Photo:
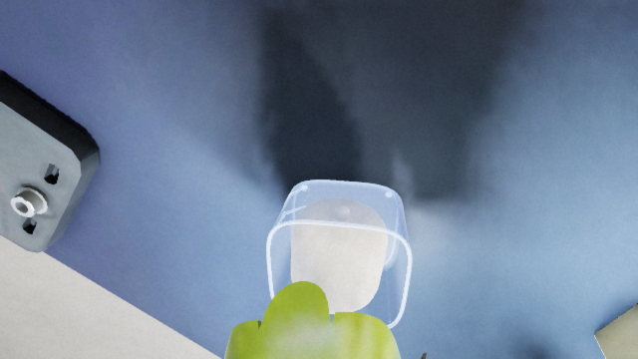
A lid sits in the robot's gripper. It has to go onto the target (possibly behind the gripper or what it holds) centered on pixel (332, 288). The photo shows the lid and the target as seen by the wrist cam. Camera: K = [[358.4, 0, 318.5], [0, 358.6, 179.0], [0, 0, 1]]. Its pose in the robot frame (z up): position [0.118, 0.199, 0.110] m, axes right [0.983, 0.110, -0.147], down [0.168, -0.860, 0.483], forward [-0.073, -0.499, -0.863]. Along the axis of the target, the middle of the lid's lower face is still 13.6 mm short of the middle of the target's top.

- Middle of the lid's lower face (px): (324,329)
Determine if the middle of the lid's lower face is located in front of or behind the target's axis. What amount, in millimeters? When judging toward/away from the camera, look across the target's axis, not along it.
Behind, 2.4 mm
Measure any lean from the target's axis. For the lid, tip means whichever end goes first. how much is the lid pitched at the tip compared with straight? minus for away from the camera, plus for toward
+8°
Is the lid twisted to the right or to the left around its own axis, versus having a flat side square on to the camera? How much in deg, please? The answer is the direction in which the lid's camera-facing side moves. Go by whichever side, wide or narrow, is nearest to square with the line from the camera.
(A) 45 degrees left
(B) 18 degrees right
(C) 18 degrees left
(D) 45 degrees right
C
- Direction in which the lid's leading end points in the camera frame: [0.08, -0.61, 0.79]
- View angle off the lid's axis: 60 degrees
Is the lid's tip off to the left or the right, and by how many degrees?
The left, 5°
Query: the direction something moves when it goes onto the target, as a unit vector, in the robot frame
[0.00, 0.00, -1.00]
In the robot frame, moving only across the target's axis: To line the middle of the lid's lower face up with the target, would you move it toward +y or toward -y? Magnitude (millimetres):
+y, 2.4 mm
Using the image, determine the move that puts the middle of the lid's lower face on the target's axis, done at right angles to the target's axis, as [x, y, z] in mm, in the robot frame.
[0.5, 2.4, 0.0]
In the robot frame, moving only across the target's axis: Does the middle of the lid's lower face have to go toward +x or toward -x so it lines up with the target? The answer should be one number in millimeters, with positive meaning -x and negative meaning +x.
-0.5
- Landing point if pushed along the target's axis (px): (329,293)
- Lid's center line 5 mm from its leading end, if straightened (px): (321,344)
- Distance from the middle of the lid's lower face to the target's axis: 2.5 mm
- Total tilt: 9 degrees
